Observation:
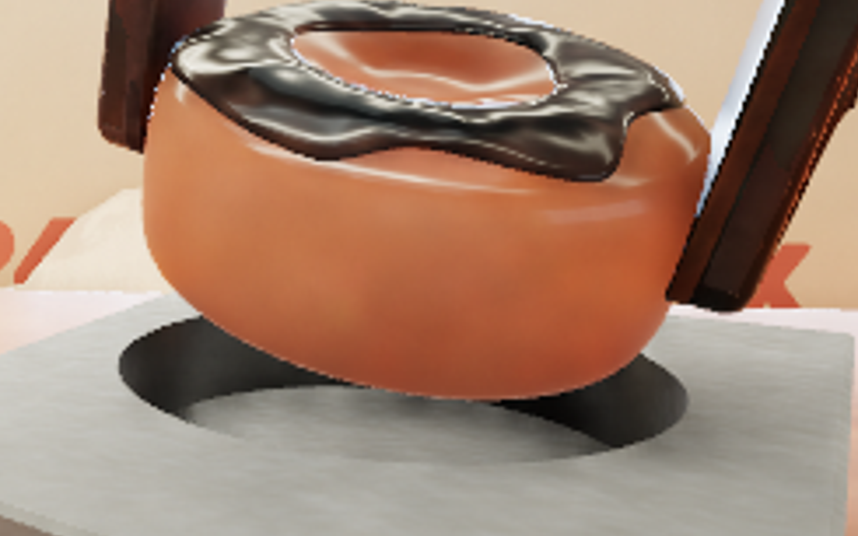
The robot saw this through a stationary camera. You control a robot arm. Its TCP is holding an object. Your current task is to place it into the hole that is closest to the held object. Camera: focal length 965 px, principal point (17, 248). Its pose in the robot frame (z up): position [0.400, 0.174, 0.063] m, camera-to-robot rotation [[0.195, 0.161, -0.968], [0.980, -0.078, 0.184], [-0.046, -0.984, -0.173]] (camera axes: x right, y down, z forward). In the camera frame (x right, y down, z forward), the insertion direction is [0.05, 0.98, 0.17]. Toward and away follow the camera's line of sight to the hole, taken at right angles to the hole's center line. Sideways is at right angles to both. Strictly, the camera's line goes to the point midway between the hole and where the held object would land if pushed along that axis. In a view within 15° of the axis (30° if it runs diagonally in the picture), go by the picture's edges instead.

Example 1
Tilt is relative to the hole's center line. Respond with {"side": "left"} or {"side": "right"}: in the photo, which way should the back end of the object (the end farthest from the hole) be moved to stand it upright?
{"side": "left"}
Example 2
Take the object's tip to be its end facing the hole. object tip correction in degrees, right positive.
10
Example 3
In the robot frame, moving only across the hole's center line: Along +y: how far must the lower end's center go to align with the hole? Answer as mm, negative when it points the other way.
-0.2
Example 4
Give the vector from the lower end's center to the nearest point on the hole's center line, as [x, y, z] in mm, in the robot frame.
[0.0, -0.2, 0.0]
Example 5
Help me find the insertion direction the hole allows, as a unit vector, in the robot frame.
[0.00, 0.00, -1.00]
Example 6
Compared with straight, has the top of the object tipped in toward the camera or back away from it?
It has tipped 17 degrees in toward the camera.
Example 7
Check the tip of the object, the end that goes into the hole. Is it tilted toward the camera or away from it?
Away from it
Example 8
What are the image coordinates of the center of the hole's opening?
(375, 362)
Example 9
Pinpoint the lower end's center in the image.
(378, 260)
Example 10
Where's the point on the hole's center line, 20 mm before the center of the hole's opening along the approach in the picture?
(378, 205)
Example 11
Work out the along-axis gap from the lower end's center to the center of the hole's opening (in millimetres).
13.1
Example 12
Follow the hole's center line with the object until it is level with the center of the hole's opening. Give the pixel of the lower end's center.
(376, 362)
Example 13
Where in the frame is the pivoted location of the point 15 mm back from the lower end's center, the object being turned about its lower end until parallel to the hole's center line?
(380, 139)
